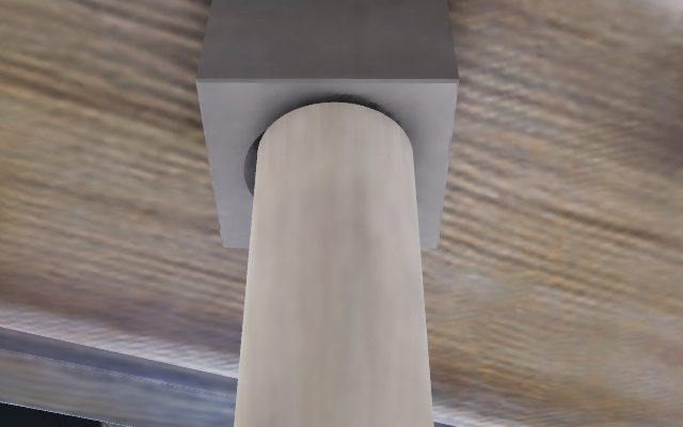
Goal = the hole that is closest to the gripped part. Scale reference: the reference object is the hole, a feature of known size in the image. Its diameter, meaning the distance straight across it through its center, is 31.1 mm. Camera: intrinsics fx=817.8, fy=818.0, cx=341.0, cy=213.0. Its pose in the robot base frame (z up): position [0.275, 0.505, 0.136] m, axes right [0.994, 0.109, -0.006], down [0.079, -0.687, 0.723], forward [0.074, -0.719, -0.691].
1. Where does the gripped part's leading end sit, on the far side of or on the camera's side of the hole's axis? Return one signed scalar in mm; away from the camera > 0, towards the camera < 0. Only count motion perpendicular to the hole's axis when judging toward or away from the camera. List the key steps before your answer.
Leading end at (335, 158), hole at (321, 174)
Gap along the axis ≈ 1.4 mm
Pushed straight in, it lands at (335, 154)
Its miss has a component of 21.1 px towards the camera
Scale that way ≈ 3.72 px/mm
Offset = 21.1 / 3.72 = 5.7 mm
So: -5.7

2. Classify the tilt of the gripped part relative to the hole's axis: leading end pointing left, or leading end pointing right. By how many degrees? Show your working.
Leading end at (335, 158)
50 mm back along its center line: (332, 395)
If it were straight, that would be at (331, 382)
The difference has a component of 1.9 px right
At about 6.52 px/mm, that's 1.9 / 6.52 = 0.3 mm
Its rear end leans asin(0.3 / 50) = 0° that way
So: 0 degrees

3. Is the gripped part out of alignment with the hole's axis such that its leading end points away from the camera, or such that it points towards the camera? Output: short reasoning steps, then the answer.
If it were straight, the gripped part would be seen about 42° from end-on
It's seen about 47° from end-on
Its rear end leans 47 - 42 = 5° away from the camera, so its leading end points towards the camera
So: Towards

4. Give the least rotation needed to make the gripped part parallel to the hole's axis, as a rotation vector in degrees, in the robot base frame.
[-5, -1, 0]

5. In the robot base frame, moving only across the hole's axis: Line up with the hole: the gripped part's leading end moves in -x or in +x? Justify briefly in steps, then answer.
Move right ≈ -2.6 mm, along [1.00, 0.08, 0.00]
Move away from the camera ≈ 5.7 mm, along [0.08, -1.00, 0.00]
x: -2.6 × 1.0 + 5.7 × 0.08 = -2.1 mm
So: -x

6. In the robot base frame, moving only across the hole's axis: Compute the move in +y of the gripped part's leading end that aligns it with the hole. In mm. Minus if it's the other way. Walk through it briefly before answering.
Move right ≈ -2.6 mm, along [1.00, 0.08, 0.00]
Move away from the camera ≈ 5.7 mm, along [0.08, -1.00, 0.00]
y: -2.6 × 0.08 + 5.7 × -1.0 = -5.9 mm
So: -5.9
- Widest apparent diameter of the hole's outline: 155 px
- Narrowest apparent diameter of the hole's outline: 113 px
